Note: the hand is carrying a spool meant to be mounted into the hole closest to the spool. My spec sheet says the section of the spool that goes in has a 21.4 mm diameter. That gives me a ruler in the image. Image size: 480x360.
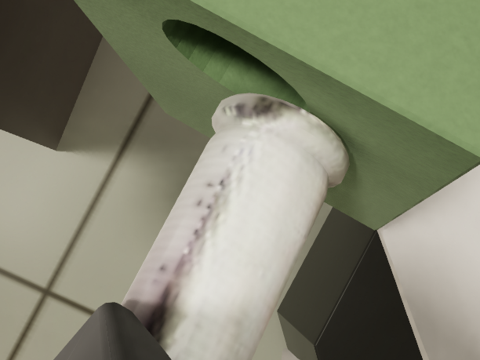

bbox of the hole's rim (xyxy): [162, 19, 309, 119]
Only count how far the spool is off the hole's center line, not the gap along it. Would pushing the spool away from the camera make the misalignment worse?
Yes
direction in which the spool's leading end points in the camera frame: [0.40, -0.87, 0.28]
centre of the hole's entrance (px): [236, 72]
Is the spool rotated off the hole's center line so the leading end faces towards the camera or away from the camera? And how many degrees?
away, 13°
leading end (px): [285, 134]
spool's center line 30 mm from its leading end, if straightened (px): [184, 308]
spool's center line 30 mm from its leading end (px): [197, 316]
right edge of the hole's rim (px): [308, 117]
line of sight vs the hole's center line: 76°
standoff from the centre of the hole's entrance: 2.5 mm
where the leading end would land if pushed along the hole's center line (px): [293, 119]
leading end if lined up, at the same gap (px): [227, 88]
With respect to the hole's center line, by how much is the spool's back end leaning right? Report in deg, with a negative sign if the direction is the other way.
3
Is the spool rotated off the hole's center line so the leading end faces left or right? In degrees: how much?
left, 3°
